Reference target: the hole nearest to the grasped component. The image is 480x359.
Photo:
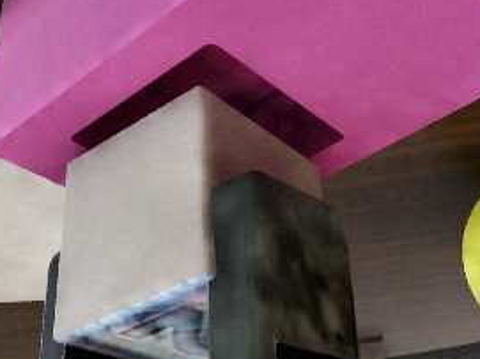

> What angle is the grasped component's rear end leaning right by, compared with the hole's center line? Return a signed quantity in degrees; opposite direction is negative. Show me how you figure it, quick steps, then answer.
Leading end at (195,163)
20 mm back along its center line: (201,281)
If it were straight, that would be at (201,280)
The difference has a component of 0.5 px right
At about 7.18 px/mm, that's 0.5 / 7.18 = 0.1 mm
Its rear end leans asin(0.1 / 20) = 0° that way
So: 0

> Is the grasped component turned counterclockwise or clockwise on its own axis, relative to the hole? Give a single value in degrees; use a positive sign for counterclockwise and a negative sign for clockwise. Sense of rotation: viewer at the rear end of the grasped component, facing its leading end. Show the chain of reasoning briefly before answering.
Across its leading end, its midline runs from (134,196) to (263,125)
Matched to the hole, that would run from (136,197) to (261,124)
So it's rolled about 2° clockwise
So: -2

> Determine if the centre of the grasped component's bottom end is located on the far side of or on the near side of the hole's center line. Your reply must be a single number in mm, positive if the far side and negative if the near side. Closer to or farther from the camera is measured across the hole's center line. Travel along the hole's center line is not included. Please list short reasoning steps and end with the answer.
Leading end at (195,163), hole at (210,138)
Gap along the axis ≈ 0.8 mm
Pushed straight in, it lands at (195,159)
Its miss has a component of 20.1 px to the far side
Scale that way ≈ 3.85 px/mm
Offset = 20.1 / 3.85 = 5.2 mm
So: +5.2

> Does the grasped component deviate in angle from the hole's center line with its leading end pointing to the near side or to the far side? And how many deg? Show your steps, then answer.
Leading end at (195,163)
20 mm back along its center line: (201,281)
If it were straight, that would be at (201,280)
The difference has a component of 0.8 px to the far side
At about 3.19 px/mm, that's 0.8 / 3.19 = 0.3 mm
Its rear end leans asin(0.3 / 20) = 1° that way, so its leading end points to the near side
So: 1° to the near side

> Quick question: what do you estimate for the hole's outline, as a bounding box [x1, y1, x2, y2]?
[68, 39, 346, 210]

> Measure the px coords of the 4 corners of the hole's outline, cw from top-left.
(68,139), (209,39), (346,137), (210,210)

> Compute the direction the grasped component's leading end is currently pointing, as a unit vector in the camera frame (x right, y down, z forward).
[-0.08, -0.82, 0.56]
